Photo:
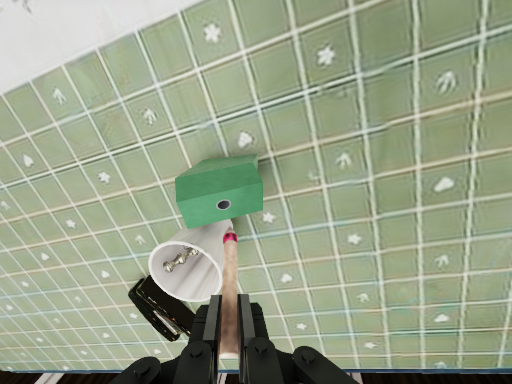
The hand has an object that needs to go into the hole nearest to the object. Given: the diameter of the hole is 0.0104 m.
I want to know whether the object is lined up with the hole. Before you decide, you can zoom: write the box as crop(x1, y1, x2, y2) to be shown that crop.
crop(180, 170, 280, 270)
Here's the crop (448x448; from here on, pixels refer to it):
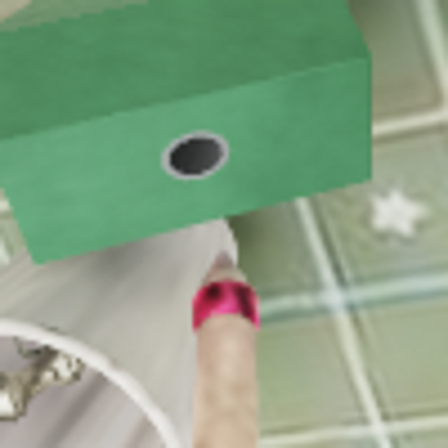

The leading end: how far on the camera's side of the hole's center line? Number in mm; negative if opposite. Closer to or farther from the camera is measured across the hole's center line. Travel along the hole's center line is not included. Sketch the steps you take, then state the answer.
Leading end at (222, 249), hole at (196, 156)
Gap along the axis ≈ 11.4 mm
Pushed straight in, it lands at (210, 205)
Its miss has a component of 51.2 px farther from the camera
Scale that way ≈ 3.35 px/mm
Offset = 51.2 / 3.35 = 15.3 mm
Answer: -15.3

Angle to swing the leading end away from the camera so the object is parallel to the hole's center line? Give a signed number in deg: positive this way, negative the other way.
-3

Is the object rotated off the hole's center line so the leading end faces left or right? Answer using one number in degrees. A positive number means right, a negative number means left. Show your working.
Leading end at (222, 249)
30 mm back along its center line: (222, 386)
If it were straight, that would be at (259, 383)
The difference has a component of 36.5 px left
At about 5.91 px/mm, that's 36.5 / 5.91 = 6.2 mm
Its back end leans asin(6.2 / 30) = 12° that way, so its leading end points right
Answer: 12
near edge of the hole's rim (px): (191, 138)
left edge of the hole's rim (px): (169, 163)
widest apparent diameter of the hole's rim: 55 px
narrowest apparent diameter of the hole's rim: 37 px
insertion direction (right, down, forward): [-0.30, -0.66, 0.69]
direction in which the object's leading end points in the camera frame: [-0.09, -0.66, 0.74]
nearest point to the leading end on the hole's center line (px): (208, 200)
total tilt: 12 degrees
